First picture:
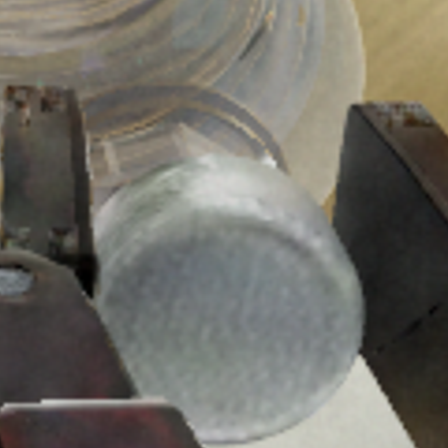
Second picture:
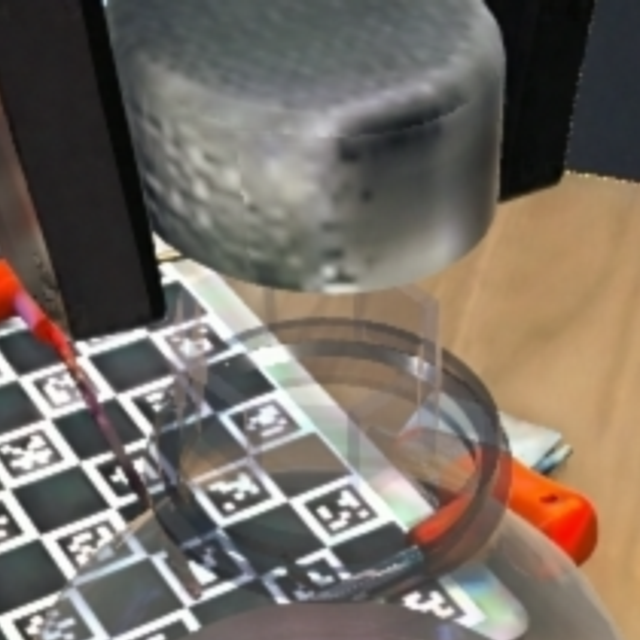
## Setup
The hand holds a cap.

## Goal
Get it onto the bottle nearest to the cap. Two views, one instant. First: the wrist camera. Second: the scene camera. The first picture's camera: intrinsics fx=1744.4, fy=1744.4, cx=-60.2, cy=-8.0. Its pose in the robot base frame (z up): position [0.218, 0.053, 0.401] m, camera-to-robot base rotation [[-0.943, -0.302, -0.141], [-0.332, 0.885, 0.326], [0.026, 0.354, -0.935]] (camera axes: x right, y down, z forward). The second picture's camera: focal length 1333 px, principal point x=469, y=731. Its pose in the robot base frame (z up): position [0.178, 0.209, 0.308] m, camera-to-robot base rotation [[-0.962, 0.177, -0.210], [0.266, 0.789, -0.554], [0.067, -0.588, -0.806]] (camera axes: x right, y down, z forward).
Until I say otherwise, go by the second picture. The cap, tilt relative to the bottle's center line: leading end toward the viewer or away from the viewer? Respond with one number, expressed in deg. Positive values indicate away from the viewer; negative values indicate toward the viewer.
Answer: 1

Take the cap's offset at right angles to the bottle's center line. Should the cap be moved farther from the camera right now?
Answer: No

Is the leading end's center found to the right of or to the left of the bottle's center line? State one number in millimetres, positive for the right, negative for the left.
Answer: 0.9

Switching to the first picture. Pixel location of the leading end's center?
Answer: x=207, y=275

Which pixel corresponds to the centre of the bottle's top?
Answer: x=165, y=247

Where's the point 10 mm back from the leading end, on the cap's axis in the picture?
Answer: x=227, y=333

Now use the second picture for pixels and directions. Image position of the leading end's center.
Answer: x=314, y=177

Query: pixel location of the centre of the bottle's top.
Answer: x=306, y=329

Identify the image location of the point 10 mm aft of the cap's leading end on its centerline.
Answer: x=312, y=36

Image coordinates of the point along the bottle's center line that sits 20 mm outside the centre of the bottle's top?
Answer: x=297, y=65

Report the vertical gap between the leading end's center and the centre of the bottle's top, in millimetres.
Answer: 10.2

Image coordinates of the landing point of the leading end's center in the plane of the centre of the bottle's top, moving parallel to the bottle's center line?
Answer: x=317, y=300

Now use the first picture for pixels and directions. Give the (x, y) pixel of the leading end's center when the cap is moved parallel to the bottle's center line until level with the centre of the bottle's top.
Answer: x=190, y=224
